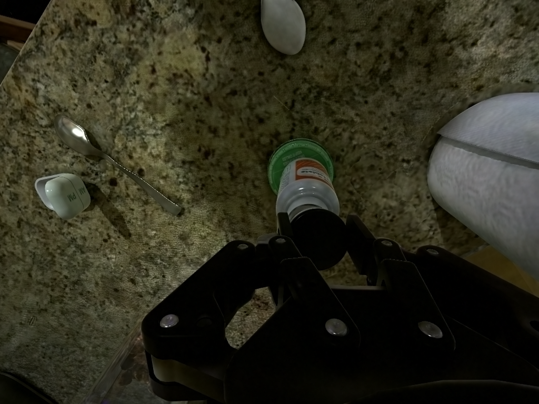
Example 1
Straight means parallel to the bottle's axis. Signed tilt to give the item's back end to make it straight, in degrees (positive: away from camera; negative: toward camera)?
+18°

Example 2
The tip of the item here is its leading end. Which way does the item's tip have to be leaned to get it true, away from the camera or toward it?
Toward

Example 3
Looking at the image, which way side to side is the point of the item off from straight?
Left

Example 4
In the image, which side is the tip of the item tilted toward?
Left

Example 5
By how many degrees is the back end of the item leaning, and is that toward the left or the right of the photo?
8°, toward the right.

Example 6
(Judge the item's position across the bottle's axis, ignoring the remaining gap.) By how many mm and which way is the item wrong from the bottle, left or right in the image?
2.7 mm right

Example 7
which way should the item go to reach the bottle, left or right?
left

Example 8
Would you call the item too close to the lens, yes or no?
No
